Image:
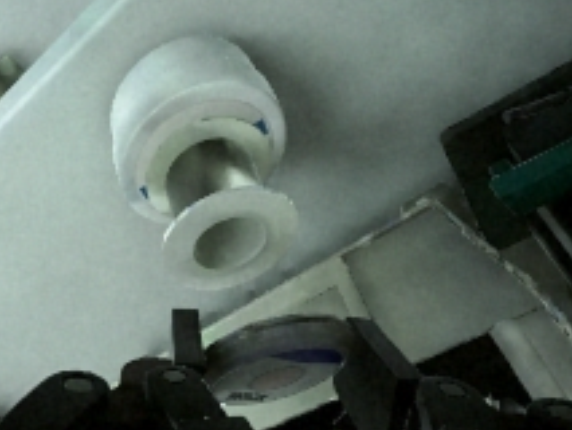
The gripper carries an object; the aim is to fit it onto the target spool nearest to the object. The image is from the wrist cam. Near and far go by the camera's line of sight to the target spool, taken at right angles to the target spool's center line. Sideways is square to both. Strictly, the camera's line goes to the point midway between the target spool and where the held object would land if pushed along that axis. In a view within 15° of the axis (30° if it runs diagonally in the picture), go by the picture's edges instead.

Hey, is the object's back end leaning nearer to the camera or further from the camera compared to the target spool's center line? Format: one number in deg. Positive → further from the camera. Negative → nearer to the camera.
+6
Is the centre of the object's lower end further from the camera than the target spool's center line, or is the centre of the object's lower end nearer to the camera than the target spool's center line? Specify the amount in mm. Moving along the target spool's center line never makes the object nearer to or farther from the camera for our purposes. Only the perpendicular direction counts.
0 mm
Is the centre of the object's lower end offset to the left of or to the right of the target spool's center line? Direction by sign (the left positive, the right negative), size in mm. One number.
0
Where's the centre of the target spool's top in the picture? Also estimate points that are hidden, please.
x=230, y=245
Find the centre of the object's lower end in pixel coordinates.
x=263, y=340
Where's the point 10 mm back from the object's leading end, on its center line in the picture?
x=274, y=374
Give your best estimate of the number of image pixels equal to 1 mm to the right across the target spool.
3.4
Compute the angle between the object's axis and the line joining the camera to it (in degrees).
68 degrees
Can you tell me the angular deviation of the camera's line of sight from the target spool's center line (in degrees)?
52 degrees
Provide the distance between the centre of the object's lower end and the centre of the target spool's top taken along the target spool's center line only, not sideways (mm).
34 mm
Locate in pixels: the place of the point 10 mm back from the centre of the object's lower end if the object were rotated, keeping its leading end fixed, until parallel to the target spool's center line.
x=274, y=372
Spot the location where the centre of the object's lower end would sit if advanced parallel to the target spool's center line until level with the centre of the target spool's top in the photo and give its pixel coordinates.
x=231, y=245
